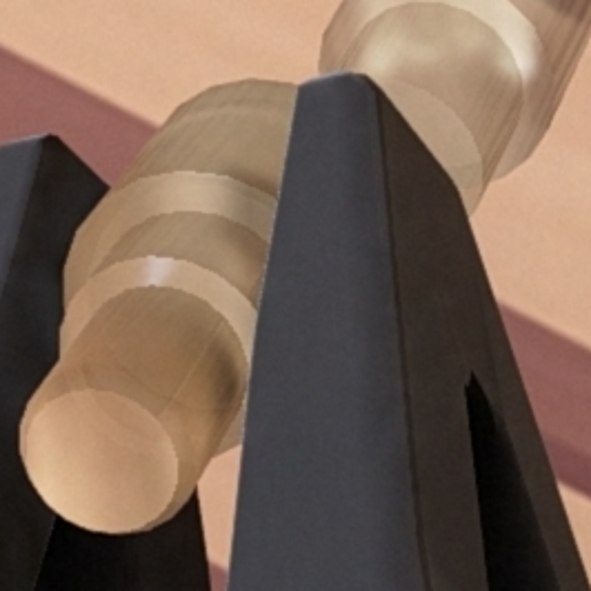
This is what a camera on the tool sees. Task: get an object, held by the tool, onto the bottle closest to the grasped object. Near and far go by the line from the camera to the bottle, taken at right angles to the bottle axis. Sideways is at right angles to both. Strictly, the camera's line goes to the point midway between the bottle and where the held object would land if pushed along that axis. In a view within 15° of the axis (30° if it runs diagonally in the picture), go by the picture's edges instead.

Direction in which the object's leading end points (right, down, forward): [0.21, -0.33, 0.92]

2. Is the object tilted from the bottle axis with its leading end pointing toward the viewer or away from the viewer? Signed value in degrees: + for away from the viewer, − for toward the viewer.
6

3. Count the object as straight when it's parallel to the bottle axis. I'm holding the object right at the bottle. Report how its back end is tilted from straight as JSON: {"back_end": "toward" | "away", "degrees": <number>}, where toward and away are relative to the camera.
{"back_end": "toward", "degrees": 6}
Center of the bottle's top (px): [387, 166]
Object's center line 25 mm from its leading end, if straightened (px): [101, 465]
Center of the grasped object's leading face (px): [268, 204]
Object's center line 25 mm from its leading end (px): [127, 419]
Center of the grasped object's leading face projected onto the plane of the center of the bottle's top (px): [303, 149]
